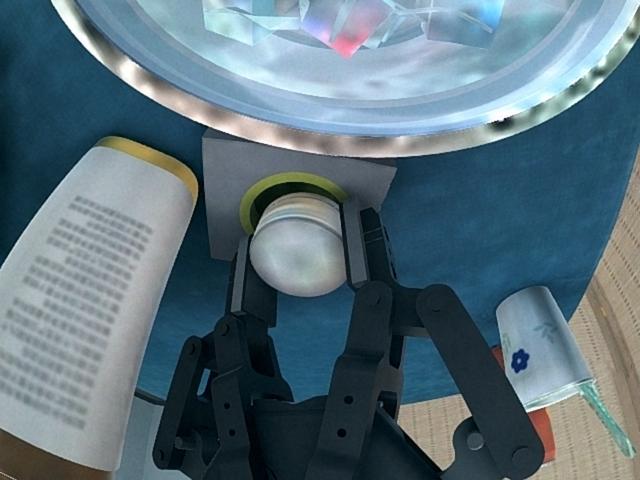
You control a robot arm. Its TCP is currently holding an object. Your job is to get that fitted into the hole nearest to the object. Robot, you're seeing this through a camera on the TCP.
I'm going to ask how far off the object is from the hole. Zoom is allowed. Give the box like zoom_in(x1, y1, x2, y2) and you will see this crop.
zoom_in(220, 140, 400, 320)
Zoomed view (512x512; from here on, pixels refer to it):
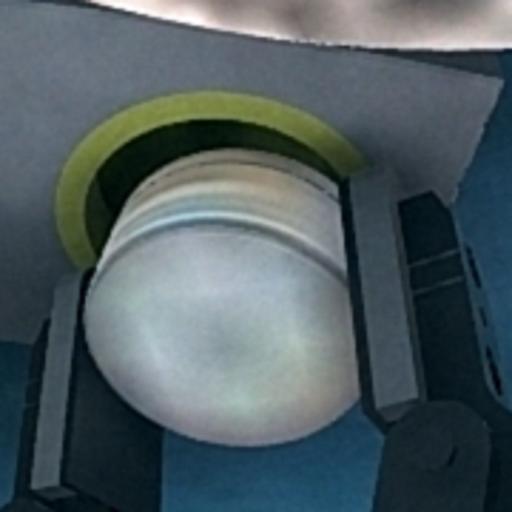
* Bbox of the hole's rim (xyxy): [83, 119, 356, 318]
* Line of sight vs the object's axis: 37.1°
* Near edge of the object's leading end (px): (258, 149)
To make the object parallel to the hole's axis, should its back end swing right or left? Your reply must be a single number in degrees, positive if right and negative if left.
6.2
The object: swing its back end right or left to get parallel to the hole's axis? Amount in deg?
6.2° right
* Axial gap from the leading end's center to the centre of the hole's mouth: 4.6 mm
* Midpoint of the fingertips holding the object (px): (243, 282)
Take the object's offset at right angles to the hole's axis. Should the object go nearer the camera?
Yes
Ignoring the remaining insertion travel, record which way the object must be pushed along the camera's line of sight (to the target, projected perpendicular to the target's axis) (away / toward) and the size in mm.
Toward, 3.2 mm
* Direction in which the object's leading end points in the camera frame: [0.10, -0.60, 0.79]
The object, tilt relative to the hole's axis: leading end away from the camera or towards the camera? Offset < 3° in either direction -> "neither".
Away
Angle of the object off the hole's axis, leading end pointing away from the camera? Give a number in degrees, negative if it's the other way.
9.3
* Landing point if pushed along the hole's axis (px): (246, 246)
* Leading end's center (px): (244, 267)
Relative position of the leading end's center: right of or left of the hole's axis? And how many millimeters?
4.3 mm right
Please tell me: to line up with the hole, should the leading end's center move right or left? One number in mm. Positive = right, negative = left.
-4.3
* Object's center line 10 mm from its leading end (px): (235, 308)
